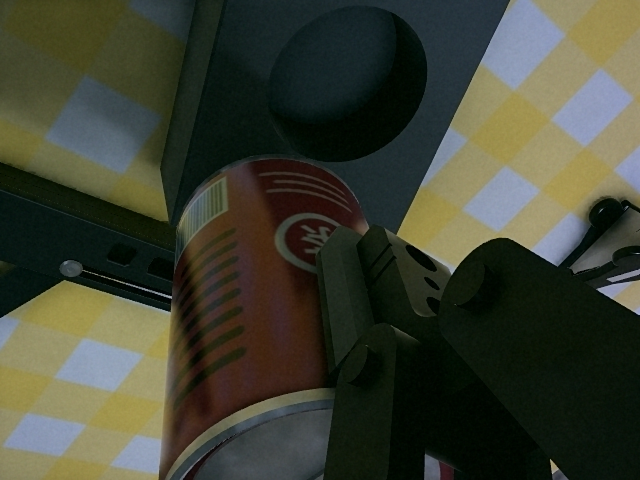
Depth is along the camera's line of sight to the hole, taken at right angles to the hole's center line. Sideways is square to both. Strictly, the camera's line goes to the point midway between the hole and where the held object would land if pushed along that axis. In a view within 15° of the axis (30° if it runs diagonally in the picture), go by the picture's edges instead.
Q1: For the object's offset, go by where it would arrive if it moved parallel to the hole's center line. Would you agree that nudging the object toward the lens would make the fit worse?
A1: No
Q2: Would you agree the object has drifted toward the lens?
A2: No
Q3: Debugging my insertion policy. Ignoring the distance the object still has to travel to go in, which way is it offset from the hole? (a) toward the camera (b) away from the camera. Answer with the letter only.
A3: b
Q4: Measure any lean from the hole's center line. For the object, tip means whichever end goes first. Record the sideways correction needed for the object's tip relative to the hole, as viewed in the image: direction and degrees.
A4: Left, 3°
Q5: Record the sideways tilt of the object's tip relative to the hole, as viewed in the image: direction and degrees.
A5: Right, 3°
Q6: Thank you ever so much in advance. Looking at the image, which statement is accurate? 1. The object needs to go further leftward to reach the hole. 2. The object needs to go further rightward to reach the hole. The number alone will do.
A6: 2
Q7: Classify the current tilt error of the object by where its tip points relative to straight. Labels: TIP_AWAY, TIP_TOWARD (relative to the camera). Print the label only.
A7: TIP_AWAY
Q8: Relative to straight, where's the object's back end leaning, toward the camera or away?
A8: It's leaning toward the camera.
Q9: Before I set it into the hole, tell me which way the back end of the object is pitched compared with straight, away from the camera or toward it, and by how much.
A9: Toward the camera by 10°
